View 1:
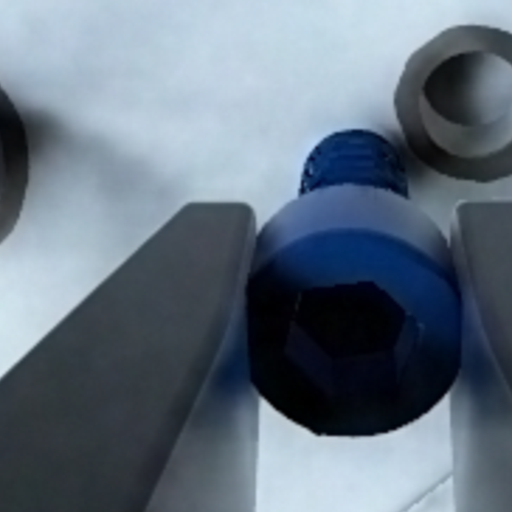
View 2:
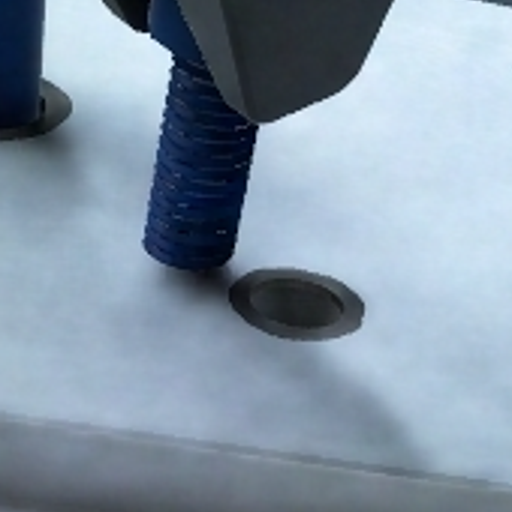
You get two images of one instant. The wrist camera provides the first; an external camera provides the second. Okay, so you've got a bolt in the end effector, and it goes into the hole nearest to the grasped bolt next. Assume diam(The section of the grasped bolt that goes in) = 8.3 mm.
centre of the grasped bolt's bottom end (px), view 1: (354, 177)
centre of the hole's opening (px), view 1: (474, 105)
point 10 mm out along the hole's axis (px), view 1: (479, 140)
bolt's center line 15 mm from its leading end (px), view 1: (353, 247)
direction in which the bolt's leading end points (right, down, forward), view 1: [0.01, -0.30, 0.95]
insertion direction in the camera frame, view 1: [0.09, -0.29, 0.95]
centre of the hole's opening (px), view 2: (297, 302)
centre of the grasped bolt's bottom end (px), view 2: (188, 247)
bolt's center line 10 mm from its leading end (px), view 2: (205, 152)
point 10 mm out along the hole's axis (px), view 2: (314, 206)
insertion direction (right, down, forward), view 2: [-0.23, 0.81, 0.53]
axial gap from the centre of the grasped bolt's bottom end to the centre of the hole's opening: 2.2 mm
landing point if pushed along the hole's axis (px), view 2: (186, 267)
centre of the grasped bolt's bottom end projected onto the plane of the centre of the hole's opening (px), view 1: (356, 168)
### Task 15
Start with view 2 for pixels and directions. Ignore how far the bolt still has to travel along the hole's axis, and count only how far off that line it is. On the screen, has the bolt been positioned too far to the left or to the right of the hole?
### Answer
It has been positioned too far to the left.
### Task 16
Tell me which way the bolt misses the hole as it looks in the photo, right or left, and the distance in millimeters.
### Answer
Left, 10.5 millimeters
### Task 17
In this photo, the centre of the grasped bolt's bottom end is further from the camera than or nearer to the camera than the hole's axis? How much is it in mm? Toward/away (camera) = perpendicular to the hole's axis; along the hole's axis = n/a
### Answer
3.2 mm further
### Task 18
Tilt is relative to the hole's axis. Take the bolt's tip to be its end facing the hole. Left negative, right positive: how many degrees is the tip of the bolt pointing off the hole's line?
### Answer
-3°
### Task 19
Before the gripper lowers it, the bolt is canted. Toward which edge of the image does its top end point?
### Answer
Right
